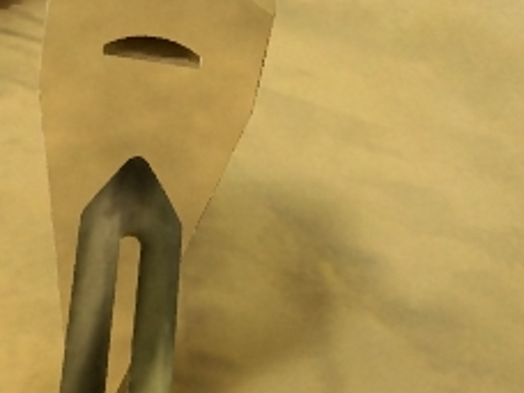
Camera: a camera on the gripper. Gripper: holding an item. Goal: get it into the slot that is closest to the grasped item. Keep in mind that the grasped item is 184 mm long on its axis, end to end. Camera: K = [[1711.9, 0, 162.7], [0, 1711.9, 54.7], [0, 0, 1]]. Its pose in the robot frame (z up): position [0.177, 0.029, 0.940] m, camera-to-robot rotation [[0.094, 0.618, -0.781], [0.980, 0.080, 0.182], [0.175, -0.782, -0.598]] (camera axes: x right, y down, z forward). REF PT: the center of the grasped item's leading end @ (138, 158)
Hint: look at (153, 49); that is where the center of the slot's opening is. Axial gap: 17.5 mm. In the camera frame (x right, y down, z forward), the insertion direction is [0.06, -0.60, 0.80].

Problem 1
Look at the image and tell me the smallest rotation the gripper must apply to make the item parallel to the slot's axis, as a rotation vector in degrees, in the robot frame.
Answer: [-2, -12, -1]

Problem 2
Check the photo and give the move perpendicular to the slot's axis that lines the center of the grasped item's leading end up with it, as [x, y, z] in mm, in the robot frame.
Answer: [0.0, 0.2, 0.3]

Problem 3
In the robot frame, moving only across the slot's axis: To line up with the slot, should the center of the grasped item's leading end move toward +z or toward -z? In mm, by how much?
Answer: +z, 0.3 mm

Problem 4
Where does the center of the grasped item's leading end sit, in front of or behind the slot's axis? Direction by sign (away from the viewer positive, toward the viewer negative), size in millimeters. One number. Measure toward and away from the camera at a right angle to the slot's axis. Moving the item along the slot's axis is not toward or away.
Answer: +0.3

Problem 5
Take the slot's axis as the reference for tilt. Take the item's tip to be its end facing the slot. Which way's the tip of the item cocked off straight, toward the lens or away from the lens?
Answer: Toward

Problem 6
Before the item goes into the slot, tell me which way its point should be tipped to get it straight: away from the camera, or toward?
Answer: Away

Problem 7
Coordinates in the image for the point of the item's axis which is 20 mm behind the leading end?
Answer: (118, 335)

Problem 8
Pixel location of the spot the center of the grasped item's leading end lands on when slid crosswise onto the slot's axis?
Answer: (141, 156)

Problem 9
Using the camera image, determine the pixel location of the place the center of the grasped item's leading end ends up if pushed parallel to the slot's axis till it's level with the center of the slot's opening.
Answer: (151, 51)
